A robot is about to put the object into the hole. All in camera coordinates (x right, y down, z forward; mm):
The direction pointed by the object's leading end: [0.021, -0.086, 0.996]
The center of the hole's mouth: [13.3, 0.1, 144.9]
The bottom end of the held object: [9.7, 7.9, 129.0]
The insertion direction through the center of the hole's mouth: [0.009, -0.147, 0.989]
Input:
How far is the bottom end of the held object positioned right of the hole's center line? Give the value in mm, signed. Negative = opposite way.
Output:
-3
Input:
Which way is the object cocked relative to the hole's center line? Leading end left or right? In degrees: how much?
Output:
1° right
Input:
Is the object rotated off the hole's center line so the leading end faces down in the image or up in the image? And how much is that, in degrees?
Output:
3° down
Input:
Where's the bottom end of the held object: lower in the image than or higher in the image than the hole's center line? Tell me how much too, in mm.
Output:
5 mm lower
